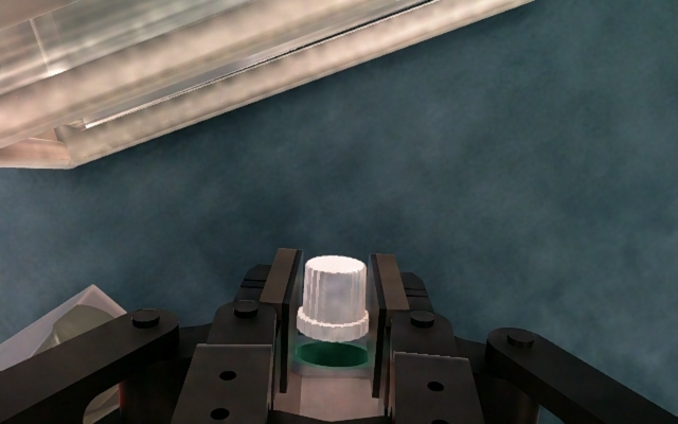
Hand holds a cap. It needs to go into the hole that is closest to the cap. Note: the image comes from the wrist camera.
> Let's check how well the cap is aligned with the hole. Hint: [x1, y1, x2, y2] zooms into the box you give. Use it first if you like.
[240, 224, 440, 424]
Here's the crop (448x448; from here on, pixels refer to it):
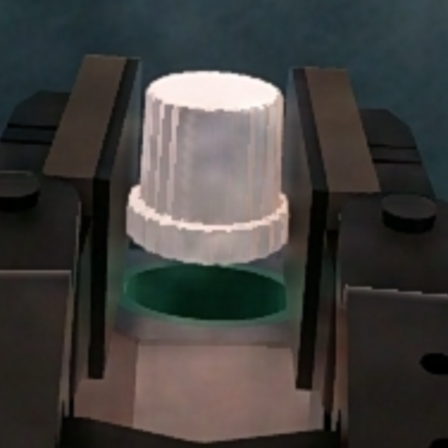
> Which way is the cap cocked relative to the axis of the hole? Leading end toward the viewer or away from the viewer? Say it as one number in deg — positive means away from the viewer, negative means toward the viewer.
7.6
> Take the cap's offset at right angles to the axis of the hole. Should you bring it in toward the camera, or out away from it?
Out away from it
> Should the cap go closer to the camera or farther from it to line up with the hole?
Farther
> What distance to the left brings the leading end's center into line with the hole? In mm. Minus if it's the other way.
-0.6
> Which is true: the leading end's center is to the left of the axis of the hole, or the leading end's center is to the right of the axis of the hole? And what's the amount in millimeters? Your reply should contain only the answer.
0.6 mm left
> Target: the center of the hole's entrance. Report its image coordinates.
[208, 291]
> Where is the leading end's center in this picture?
[207, 231]
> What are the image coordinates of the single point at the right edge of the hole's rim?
[293, 296]
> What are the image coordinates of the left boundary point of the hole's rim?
[123, 285]
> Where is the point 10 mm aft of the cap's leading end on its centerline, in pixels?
[212, 151]
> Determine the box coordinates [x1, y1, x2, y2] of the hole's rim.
[123, 265, 293, 320]
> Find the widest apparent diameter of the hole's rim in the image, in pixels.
170
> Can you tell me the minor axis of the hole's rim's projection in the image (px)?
55
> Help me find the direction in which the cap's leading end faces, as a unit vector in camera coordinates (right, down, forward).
[-0.05, 0.98, 0.20]
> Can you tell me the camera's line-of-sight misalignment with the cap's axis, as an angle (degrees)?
66.7
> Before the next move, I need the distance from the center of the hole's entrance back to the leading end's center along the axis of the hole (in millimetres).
8.9
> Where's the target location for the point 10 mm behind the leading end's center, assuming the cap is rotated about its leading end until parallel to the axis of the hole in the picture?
[213, 148]
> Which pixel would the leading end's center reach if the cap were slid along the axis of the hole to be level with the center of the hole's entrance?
[202, 305]
